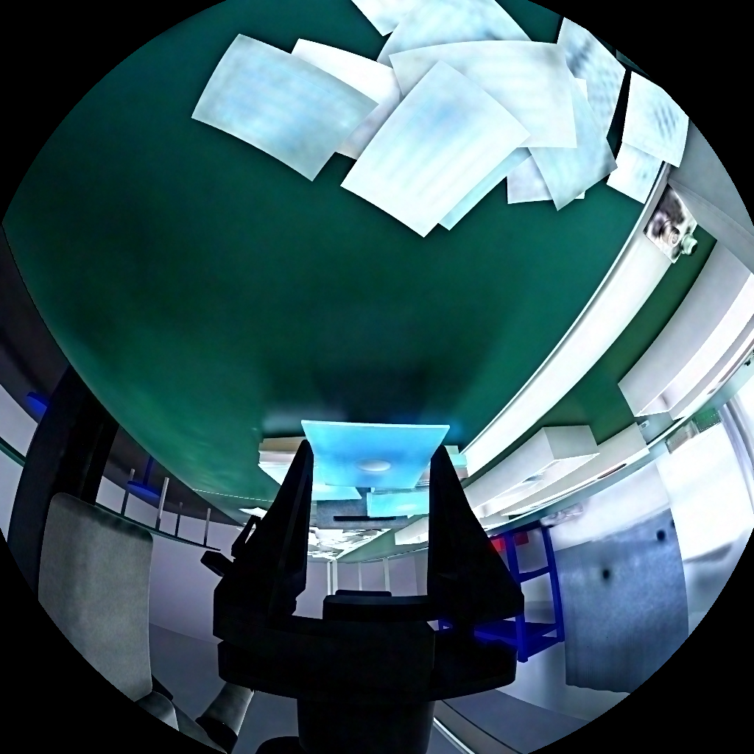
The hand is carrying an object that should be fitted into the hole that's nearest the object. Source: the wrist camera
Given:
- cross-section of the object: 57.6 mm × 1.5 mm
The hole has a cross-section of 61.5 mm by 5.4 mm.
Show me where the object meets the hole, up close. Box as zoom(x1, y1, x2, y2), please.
zoom(280, 400, 420, 540)
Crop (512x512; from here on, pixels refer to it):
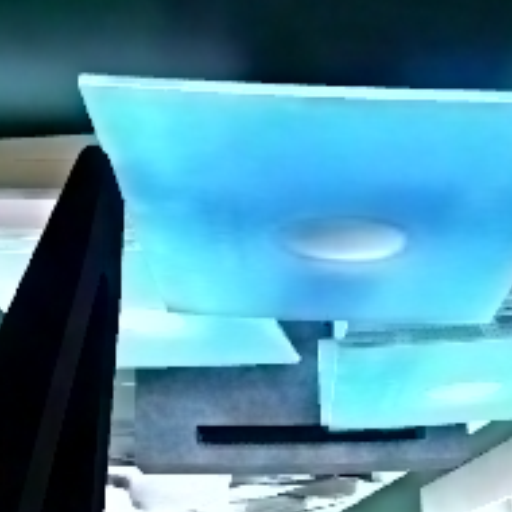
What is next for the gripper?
Twist the object 4 degrees anticlockwise, as seen from its tail end. Shift the object 0.15 cm to the right and 0.32 cm toward the bottom of the picture. Then guide it straight in.
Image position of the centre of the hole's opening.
(311, 434)
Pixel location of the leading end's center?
(329, 317)
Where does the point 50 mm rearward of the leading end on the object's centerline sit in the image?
(339, 218)
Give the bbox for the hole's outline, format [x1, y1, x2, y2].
[195, 420, 425, 444]
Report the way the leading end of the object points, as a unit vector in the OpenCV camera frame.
[-0.05, 0.62, 0.79]
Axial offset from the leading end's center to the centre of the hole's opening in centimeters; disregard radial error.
Hard to tell from nearly end-on: roughly 9.70 to 12.60 cm. A side view would help.
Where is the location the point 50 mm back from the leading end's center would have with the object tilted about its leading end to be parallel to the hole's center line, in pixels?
(352, 212)
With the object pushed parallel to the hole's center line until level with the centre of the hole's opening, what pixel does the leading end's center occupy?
(305, 422)
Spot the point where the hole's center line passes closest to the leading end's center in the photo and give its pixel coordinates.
(337, 335)
